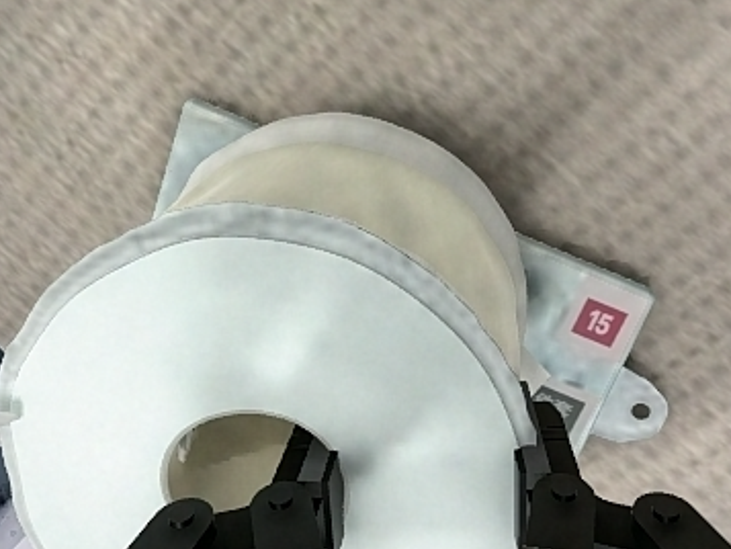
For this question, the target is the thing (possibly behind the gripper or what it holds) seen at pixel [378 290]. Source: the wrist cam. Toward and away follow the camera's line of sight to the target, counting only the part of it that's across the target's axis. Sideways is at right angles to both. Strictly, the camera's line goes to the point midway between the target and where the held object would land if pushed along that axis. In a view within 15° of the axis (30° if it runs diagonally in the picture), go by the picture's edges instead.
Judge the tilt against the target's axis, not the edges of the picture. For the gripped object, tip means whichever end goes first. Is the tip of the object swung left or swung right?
It's swung left.

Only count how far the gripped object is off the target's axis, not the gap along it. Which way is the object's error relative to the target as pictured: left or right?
Left

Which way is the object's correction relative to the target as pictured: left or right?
Right
